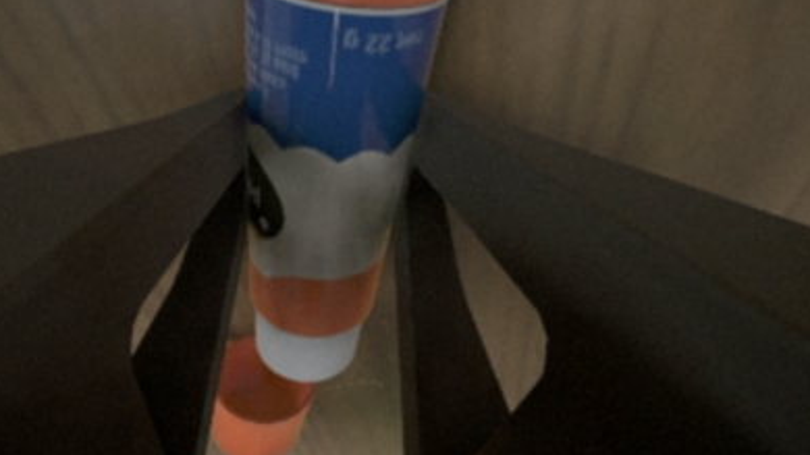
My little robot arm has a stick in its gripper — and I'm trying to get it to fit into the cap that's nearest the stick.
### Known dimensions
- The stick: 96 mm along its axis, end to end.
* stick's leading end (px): [306, 339]
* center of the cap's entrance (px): [264, 375]
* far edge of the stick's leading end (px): [313, 302]
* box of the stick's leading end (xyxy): [255, 301, 355, 382]
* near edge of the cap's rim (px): [253, 419]
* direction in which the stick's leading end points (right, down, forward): [-0.09, 0.70, 0.71]
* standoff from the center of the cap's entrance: 15.6 mm
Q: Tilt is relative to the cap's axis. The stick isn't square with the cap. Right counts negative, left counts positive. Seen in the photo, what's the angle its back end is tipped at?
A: 4.8°
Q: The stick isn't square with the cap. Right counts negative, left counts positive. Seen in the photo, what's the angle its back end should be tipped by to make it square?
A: -4.8°
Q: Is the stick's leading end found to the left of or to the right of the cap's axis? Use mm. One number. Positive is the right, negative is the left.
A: 8.4
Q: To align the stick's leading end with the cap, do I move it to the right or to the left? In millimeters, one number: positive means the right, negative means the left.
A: -8.4
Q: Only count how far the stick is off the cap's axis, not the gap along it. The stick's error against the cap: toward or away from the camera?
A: Away
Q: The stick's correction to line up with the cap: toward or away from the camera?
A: Toward
